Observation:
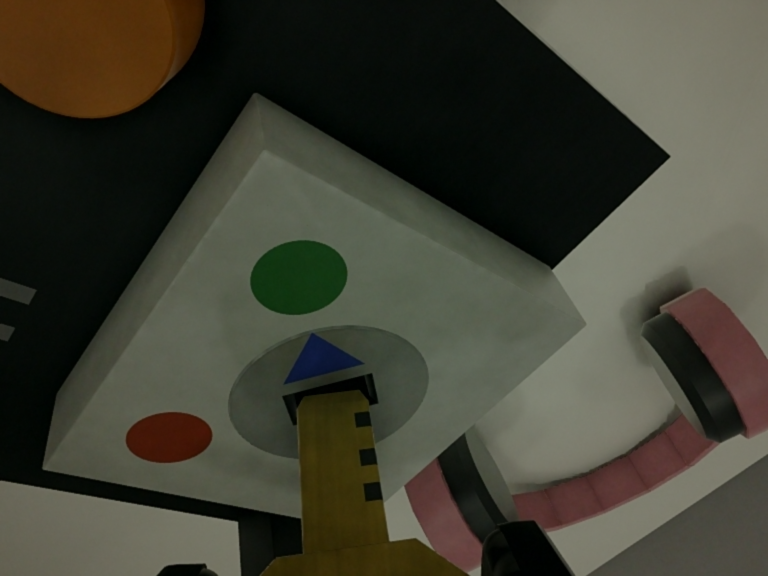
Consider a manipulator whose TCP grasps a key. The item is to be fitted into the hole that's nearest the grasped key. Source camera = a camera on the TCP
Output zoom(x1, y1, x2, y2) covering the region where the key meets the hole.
zoom(150, 266, 460, 576)
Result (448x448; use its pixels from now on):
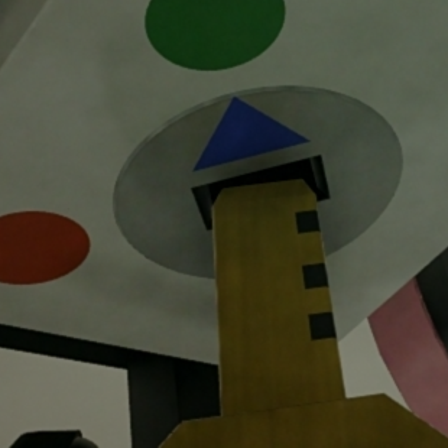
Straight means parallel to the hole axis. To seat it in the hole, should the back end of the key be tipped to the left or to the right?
right
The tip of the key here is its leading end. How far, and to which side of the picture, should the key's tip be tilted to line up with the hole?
4.8° to the left
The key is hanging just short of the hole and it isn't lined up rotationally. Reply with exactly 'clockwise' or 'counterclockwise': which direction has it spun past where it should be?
clockwise
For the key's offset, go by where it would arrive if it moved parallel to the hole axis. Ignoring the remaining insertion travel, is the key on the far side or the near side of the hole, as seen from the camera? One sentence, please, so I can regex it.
It is on the near side.
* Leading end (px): (262, 188)
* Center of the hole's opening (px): (262, 193)
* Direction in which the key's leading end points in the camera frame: [-0.14, -0.65, 0.75]
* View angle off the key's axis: 50.4°
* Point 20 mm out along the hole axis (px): (299, 371)
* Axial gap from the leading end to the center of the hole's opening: 1 mm
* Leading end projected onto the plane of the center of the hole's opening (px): (260, 177)
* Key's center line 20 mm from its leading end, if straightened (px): (301, 372)
